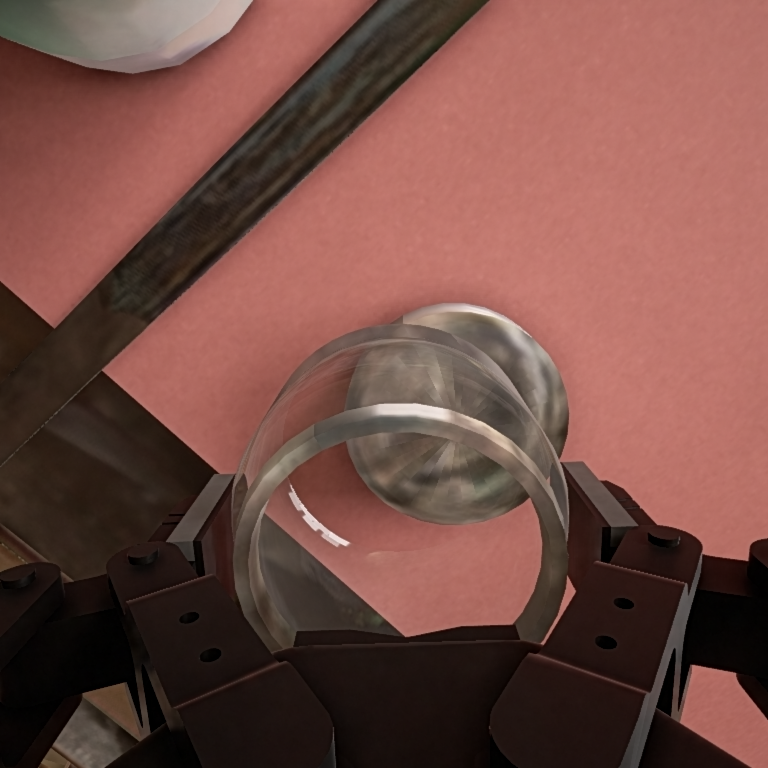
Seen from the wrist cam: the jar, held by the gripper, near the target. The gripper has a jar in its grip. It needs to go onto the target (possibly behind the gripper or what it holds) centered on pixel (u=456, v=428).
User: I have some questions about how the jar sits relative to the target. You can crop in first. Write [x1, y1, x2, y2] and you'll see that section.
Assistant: [180, 260, 540, 620]
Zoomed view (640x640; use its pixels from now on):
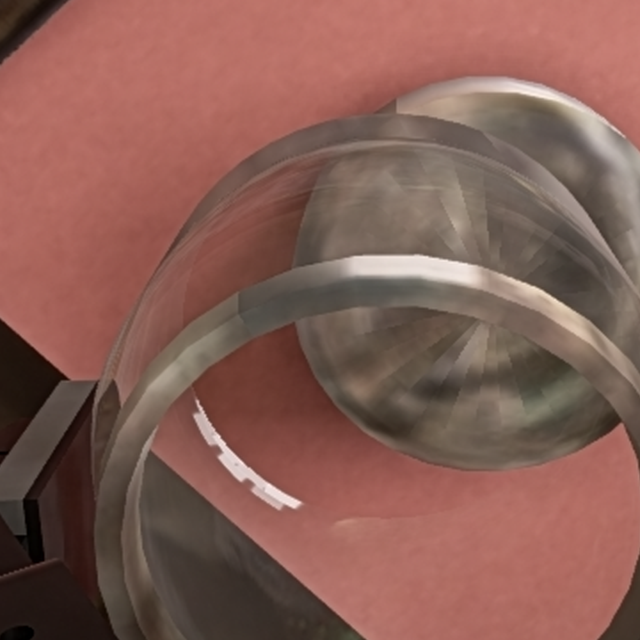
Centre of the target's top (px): (491, 300)
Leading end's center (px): (388, 336)
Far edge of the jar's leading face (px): (415, 525)
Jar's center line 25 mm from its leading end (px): (388, 403)
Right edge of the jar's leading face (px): (604, 309)
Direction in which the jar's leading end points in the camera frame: [0.02, -0.28, 0.96]
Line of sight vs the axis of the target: 19.9°
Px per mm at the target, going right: 5.9
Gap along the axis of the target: 7.1 mm
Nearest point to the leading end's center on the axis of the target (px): (495, 314)
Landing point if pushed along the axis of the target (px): (388, 321)
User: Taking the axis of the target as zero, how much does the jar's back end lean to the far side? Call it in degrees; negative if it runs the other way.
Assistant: 1.4
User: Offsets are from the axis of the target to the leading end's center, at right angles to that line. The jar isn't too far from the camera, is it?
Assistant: Yes, it is.
